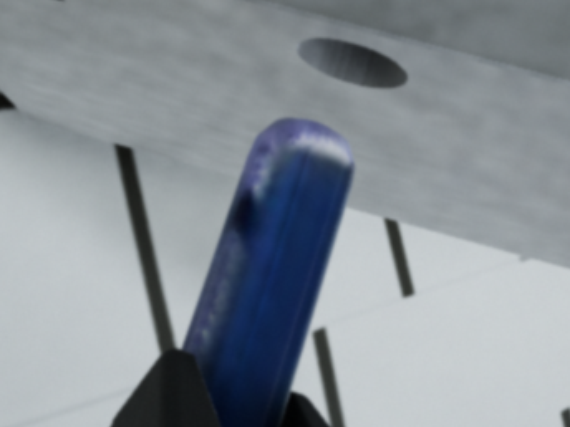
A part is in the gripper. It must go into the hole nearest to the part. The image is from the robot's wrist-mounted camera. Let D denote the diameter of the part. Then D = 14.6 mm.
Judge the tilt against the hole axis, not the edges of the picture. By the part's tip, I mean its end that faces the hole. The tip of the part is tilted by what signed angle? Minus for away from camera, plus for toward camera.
-4°
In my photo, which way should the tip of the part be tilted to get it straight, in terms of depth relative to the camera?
Toward the camera
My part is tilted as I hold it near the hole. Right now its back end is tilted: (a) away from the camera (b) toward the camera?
b
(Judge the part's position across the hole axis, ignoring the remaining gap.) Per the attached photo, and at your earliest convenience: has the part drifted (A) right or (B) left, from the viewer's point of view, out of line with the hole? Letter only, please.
B
